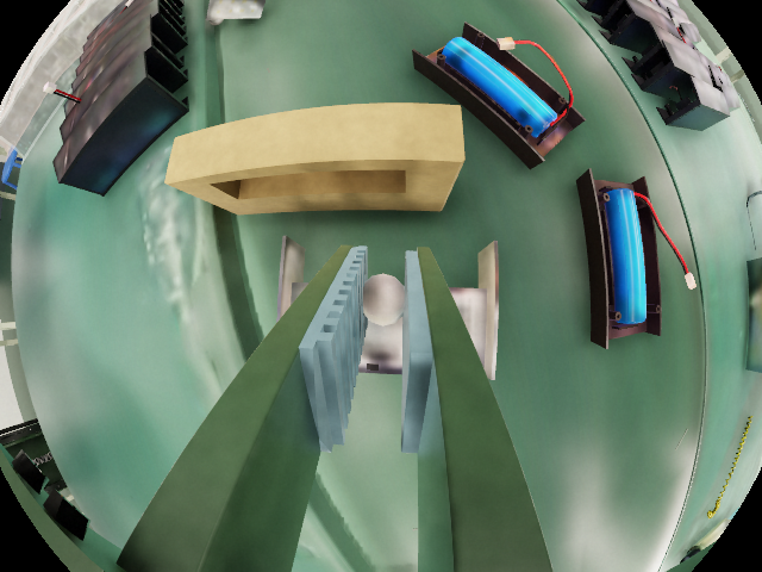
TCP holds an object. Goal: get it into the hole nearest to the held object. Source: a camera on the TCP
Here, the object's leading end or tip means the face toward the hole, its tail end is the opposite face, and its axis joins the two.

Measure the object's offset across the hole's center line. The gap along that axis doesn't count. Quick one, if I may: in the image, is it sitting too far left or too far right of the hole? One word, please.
right
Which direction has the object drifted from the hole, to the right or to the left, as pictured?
It has drifted to the right.
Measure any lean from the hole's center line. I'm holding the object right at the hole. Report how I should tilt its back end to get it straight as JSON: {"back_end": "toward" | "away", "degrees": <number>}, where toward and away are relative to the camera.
{"back_end": "away", "degrees": 5}
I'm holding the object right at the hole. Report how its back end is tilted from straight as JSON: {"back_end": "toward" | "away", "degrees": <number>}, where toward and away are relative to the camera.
{"back_end": "toward", "degrees": 5}
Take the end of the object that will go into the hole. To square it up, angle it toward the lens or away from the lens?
Toward the lens
